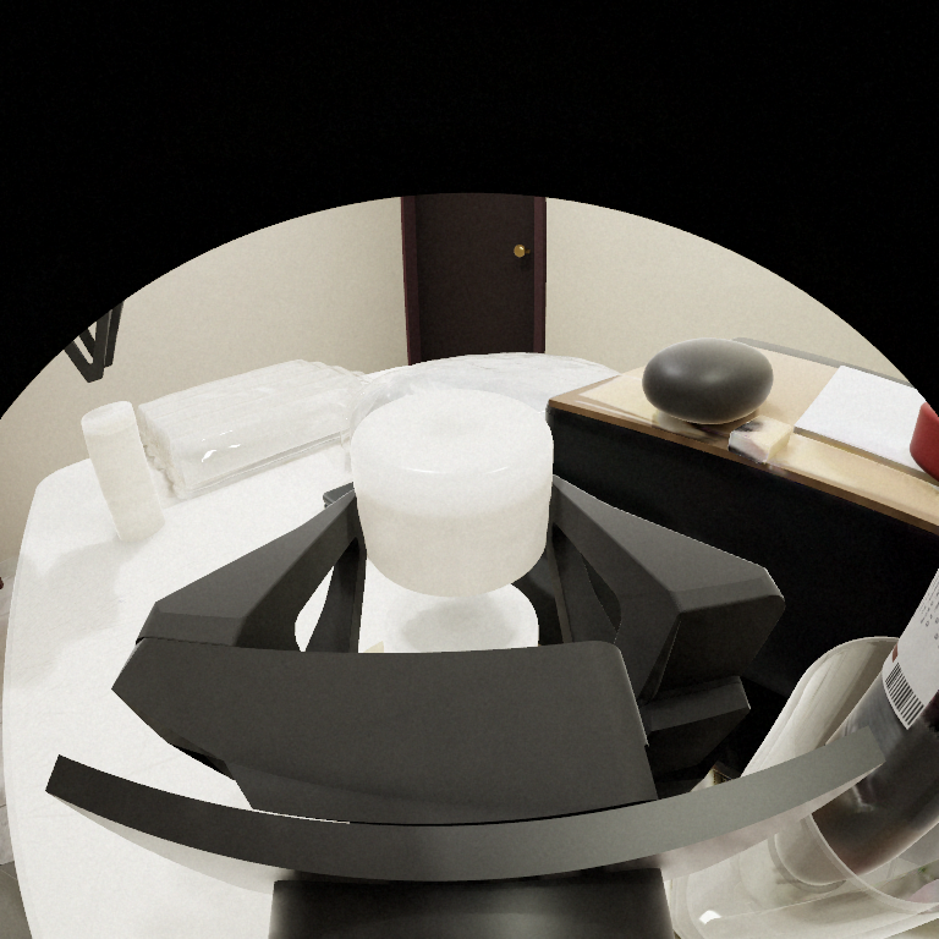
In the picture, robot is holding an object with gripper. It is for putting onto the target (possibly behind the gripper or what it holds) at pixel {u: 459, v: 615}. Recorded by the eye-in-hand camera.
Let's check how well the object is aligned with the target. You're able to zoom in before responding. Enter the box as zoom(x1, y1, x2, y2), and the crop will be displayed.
zoom(240, 310, 660, 730)
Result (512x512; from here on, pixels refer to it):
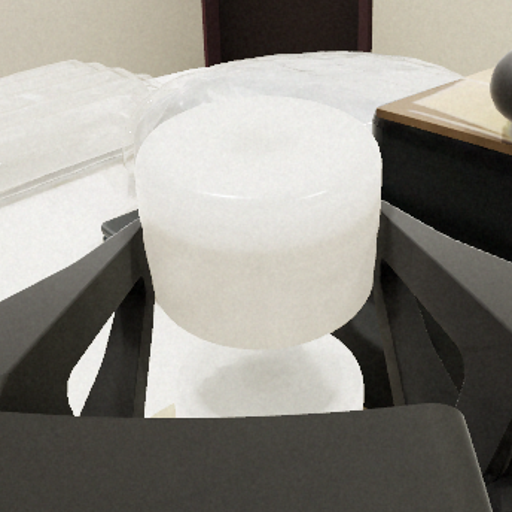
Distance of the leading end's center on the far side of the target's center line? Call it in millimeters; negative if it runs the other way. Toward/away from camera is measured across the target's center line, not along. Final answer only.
2.6
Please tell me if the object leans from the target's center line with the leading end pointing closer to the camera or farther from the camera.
farther
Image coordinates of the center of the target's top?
[267, 372]
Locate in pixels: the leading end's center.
[262, 267]
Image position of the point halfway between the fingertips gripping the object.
[259, 232]
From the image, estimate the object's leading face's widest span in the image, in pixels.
220 px
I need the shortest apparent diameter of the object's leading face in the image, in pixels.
143 px
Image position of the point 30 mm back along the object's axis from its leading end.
[257, 158]
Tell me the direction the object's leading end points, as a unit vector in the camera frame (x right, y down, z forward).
[0.02, 0.84, 0.54]
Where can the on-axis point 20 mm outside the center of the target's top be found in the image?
[265, 314]
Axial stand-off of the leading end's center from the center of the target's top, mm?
32.6 mm
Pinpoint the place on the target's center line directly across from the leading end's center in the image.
[263, 273]
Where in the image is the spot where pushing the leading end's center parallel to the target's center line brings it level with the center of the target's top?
[267, 365]
